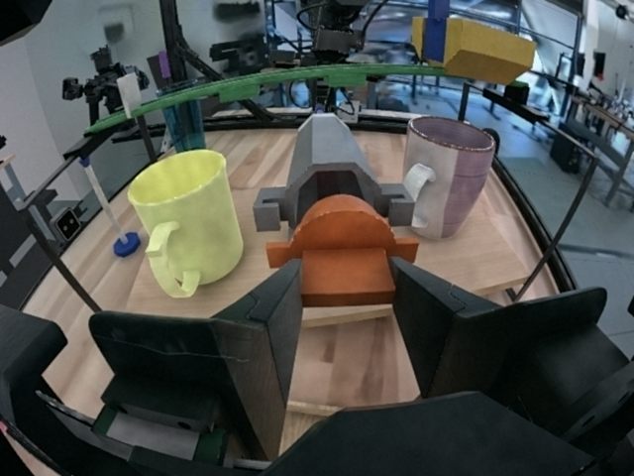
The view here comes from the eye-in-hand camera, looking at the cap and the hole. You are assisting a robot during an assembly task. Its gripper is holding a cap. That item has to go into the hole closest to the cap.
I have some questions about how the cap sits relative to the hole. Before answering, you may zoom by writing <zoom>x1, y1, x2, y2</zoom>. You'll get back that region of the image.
<zoom>200, 120, 410, 330</zoom>
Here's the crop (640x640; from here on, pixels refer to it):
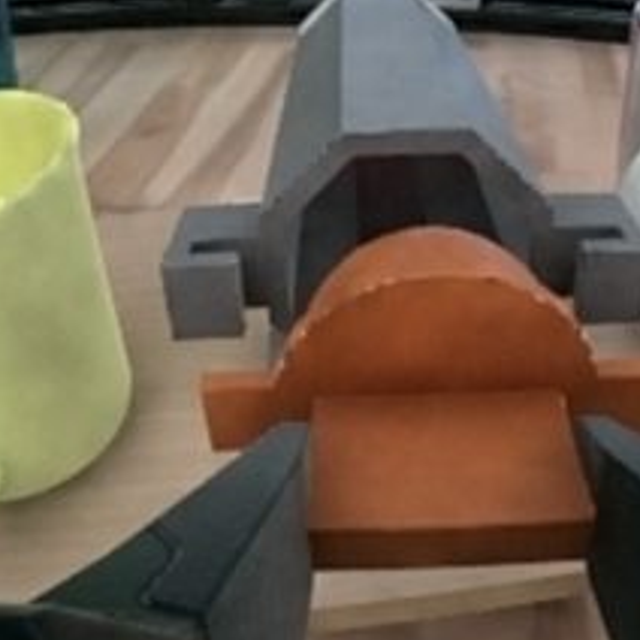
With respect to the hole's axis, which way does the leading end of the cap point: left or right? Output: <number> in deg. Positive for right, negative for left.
1
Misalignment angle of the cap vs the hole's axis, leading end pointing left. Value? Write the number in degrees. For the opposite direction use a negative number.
-1
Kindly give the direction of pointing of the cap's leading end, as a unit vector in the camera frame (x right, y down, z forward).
[0.00, -0.60, 0.80]
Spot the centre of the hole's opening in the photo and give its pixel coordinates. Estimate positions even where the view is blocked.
(408, 267)
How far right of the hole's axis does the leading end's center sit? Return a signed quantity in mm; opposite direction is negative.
2
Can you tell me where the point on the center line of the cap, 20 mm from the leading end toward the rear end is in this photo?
(436, 406)
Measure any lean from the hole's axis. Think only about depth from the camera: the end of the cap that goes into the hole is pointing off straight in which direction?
Toward the camera
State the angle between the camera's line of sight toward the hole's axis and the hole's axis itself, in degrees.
28
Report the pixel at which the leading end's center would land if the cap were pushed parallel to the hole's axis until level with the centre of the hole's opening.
(422, 295)
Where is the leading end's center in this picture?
(426, 325)
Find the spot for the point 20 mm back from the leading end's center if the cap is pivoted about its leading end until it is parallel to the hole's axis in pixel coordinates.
(438, 401)
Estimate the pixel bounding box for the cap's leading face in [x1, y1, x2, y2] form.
[312, 224, 539, 412]
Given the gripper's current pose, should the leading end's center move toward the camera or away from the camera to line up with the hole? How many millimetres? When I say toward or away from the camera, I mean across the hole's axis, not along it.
6 mm toward
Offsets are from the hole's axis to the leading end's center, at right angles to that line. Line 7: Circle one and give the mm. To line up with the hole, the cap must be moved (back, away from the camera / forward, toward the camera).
Forward, toward the camera, 6 mm
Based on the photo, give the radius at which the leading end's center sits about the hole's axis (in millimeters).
6
